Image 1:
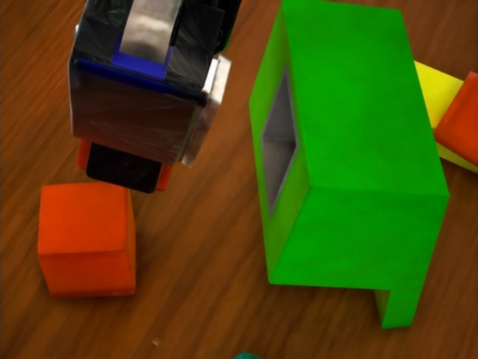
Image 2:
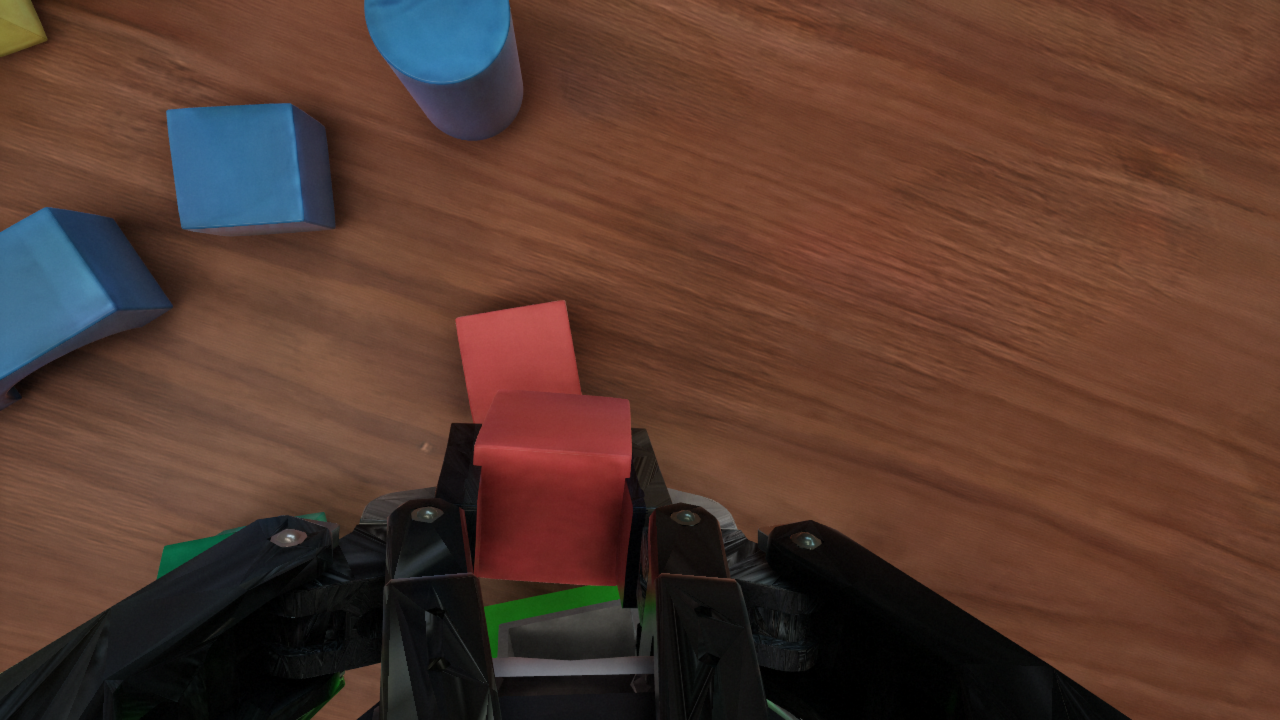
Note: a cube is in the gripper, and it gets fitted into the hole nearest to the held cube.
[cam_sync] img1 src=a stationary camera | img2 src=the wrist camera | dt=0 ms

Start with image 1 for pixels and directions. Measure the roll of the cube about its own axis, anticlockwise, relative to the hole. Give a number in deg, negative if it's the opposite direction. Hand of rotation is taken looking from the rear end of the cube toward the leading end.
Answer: -6.8
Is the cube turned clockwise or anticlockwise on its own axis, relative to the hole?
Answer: Clockwise
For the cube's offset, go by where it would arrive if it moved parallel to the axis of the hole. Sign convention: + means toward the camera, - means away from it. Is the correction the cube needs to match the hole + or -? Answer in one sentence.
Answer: The correction is -.
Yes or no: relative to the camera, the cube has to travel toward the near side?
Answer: No
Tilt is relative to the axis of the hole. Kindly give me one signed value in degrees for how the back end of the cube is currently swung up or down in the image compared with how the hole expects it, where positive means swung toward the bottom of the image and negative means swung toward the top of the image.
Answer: -10.9°
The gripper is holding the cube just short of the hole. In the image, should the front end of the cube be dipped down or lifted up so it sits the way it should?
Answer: up
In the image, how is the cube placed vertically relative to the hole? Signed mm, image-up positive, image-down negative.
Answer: +1.0 mm
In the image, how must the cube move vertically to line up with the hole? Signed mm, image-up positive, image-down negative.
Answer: -1.0 mm
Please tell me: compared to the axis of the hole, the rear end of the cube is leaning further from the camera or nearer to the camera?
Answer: Further
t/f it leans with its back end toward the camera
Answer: false
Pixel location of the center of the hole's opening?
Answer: (278, 141)
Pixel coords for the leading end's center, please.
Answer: (182, 130)
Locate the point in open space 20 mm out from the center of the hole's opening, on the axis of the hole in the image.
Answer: (215, 136)
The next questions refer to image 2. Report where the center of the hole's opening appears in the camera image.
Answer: (573, 656)
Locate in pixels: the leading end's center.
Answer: (550, 542)
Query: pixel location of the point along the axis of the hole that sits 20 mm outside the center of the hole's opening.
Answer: (558, 581)
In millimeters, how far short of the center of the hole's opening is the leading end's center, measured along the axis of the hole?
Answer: 30.8 mm
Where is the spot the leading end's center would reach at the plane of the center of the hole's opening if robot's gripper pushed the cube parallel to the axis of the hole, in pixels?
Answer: (573, 661)
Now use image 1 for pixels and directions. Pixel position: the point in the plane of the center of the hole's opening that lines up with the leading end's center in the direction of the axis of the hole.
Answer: (279, 138)
